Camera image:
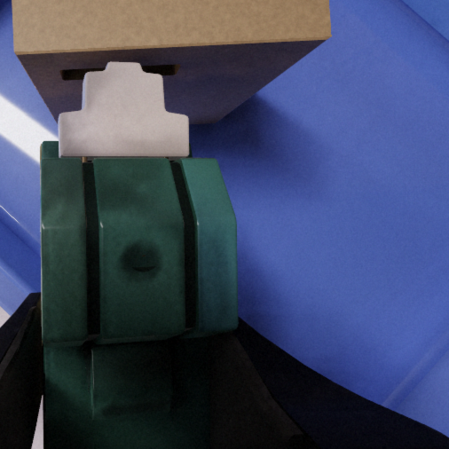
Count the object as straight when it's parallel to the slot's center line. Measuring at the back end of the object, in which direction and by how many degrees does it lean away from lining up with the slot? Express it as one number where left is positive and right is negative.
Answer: +2°
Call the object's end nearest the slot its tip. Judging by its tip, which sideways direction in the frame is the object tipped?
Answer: Right
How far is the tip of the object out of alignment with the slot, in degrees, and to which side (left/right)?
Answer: 2 degrees, right
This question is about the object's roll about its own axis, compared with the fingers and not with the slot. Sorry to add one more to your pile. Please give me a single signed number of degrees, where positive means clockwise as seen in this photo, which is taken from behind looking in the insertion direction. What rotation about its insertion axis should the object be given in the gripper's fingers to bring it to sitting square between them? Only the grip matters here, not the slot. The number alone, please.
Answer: -8
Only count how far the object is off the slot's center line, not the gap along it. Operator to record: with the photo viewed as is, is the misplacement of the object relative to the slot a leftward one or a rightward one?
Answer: Rightward
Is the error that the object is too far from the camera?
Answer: No
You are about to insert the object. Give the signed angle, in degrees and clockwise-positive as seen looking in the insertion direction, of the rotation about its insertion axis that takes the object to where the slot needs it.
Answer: -8°
